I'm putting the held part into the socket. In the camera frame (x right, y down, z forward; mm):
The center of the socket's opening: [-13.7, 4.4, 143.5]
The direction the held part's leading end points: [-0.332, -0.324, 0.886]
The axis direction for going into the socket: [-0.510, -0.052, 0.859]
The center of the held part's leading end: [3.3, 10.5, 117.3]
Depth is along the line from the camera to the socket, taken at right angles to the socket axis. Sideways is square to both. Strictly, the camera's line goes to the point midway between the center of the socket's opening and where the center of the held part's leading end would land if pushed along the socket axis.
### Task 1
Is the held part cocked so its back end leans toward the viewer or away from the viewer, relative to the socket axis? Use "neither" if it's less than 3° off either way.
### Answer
toward
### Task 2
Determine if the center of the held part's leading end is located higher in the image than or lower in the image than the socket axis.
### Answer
lower
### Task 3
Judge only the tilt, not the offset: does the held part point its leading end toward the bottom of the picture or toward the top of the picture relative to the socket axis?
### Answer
up
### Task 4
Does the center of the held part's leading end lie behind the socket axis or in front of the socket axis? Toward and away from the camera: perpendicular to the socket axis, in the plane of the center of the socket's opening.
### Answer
behind
